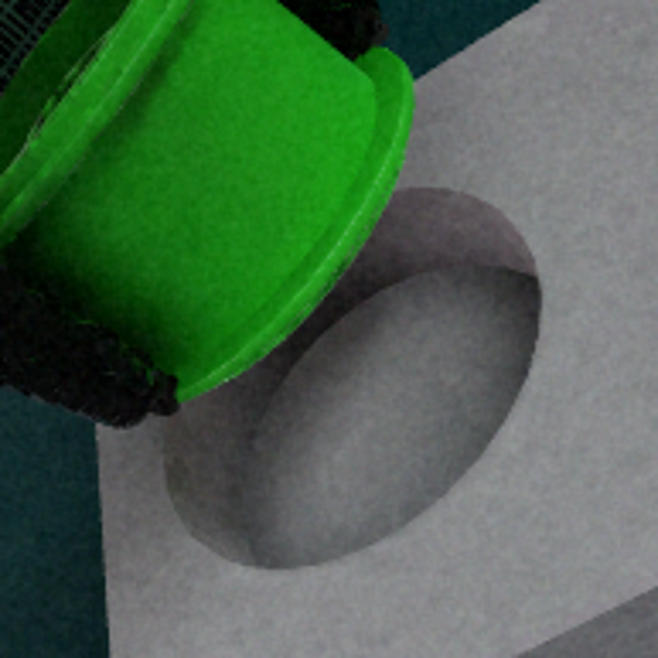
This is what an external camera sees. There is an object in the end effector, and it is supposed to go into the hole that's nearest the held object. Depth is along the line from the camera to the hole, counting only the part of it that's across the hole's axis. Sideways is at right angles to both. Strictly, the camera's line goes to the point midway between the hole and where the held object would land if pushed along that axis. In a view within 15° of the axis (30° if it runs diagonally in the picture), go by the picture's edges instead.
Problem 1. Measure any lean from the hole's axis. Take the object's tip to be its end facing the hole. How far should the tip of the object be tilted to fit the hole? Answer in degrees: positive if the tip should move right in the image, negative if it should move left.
-7°
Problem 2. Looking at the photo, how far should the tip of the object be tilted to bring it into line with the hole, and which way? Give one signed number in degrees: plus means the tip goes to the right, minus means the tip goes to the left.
-7°
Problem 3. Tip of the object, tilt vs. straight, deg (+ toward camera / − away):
11°
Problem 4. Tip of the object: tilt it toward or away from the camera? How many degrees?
Away, 11°
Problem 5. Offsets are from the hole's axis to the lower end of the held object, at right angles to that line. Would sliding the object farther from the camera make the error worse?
Yes
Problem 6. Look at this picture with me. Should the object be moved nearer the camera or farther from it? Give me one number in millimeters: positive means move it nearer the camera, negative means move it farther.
+2.5 mm
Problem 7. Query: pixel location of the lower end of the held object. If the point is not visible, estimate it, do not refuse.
(268, 231)
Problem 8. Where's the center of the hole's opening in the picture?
(335, 363)
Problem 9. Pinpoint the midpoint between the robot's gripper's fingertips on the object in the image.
(238, 220)
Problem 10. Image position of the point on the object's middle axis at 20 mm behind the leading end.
(64, 85)
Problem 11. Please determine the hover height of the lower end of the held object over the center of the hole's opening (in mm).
12.3 mm
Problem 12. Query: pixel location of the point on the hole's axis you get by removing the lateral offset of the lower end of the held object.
(246, 279)
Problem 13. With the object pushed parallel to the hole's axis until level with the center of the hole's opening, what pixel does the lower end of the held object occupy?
(354, 316)
